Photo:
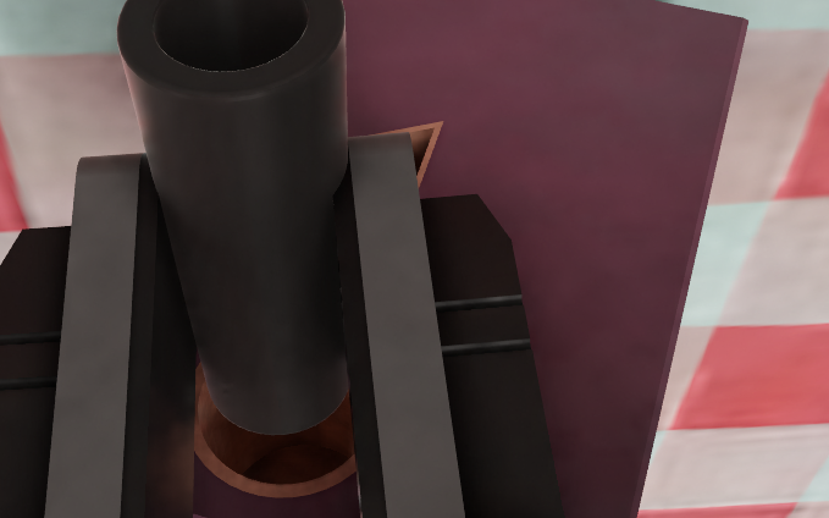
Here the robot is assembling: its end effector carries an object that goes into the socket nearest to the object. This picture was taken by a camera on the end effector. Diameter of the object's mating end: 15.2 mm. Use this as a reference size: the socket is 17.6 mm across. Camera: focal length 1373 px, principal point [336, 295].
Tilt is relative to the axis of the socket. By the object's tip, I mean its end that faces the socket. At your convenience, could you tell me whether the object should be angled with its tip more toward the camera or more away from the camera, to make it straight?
Away
